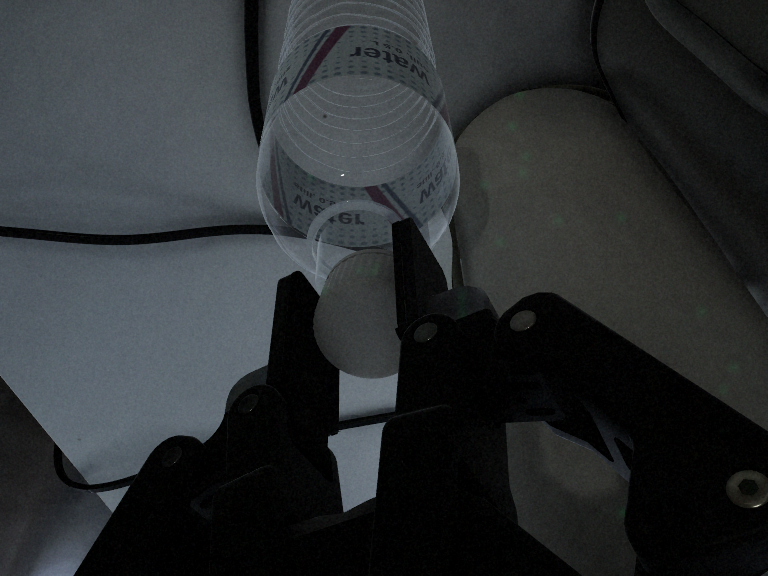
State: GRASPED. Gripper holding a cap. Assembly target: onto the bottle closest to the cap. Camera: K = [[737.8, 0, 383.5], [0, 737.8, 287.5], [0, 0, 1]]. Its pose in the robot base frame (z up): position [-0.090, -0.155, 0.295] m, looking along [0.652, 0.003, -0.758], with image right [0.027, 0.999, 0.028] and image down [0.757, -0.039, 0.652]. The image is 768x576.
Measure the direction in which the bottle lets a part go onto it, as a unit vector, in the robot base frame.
[0.00, 0.00, -1.00]
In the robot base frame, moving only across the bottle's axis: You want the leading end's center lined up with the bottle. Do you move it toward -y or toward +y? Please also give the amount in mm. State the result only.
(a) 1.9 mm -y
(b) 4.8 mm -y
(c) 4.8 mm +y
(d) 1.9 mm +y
b
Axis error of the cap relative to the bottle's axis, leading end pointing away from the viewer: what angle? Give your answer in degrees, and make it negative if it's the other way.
16
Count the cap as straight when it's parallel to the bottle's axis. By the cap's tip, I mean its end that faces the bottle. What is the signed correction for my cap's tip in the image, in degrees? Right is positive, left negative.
-7°
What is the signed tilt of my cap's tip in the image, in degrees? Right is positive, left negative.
7°
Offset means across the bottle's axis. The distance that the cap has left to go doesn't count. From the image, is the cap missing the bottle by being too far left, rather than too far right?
No
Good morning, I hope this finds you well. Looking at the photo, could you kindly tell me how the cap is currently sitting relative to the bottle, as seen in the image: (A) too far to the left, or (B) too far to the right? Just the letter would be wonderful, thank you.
B
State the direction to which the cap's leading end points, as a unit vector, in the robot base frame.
[0.28, 0.11, -0.95]
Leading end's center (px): (376, 298)
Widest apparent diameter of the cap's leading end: 107 px
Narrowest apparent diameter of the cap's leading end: 96 px
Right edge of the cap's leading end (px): (429, 300)
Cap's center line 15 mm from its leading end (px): (370, 325)
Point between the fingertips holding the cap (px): (363, 276)
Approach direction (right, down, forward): [-0.03, -0.65, 0.76]
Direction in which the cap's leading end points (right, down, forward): [0.09, -0.41, 0.91]
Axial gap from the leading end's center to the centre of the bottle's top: 5.9 mm
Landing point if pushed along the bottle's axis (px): (375, 283)
